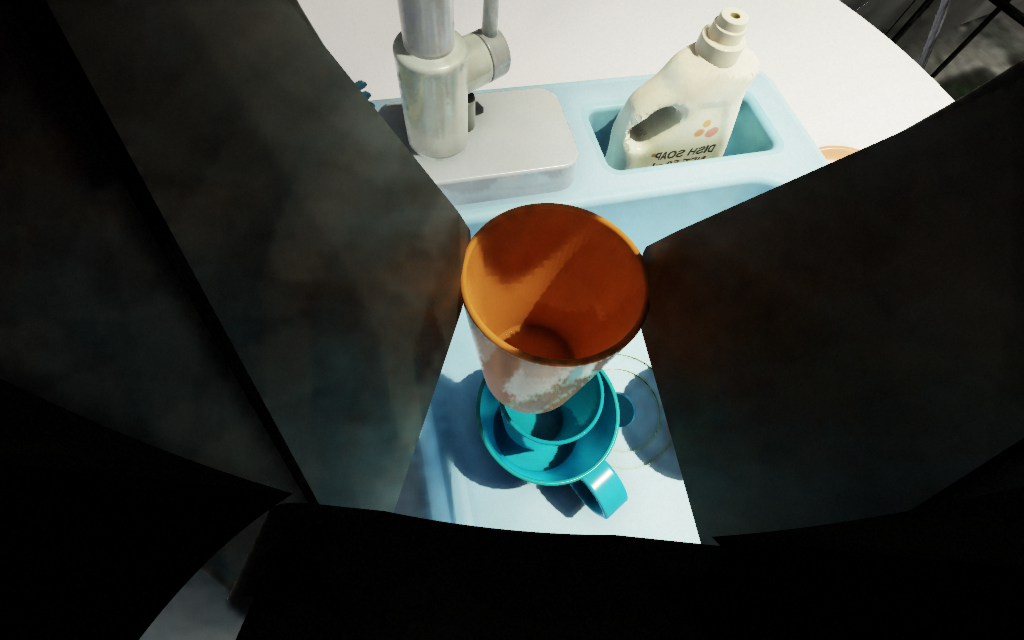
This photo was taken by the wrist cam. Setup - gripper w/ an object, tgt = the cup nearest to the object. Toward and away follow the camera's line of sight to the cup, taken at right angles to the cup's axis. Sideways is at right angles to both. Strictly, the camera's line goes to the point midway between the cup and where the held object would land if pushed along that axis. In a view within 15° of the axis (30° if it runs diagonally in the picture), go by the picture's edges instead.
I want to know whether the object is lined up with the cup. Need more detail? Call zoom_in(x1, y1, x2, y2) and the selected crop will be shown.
zoom_in(360, 200, 680, 520)
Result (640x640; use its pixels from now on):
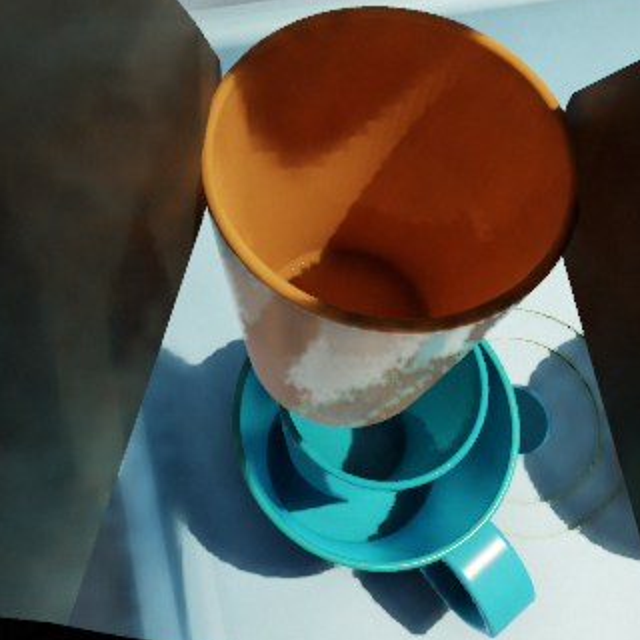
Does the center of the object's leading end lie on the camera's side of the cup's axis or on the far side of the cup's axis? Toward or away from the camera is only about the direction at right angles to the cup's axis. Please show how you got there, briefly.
Bottom at [341, 335], cup at [383, 378]
Gap along the axis ≈ 29.4 mm
Pushed straight in, it lands at [322, 383]
Its miss has a component of 32.6 px towards the camera
Scale that way ≈ 5.1 px/mm
Offset = 32.6 / 5.1 = 6.4 mm
So: camera's side
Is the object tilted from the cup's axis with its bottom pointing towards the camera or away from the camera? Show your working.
If it were straight, the object would be seen about 19° from end-on
It's seen about 23° from end-on
Its top leans 23 - 19 = 4° away from the camera, so its bottom points towards the camera
So: towards
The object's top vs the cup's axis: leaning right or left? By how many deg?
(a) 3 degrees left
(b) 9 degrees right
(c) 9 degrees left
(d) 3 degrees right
a
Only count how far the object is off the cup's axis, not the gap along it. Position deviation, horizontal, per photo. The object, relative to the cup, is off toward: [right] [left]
Left
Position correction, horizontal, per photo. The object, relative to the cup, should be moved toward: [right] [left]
Right
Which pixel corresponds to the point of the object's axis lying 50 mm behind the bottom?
[389, 164]
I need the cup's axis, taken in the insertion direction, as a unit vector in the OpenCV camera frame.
[-0.08, 0.40, 0.91]
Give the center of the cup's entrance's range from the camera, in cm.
17.1 cm
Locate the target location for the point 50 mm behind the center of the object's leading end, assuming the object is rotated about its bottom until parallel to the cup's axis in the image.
[399, 192]
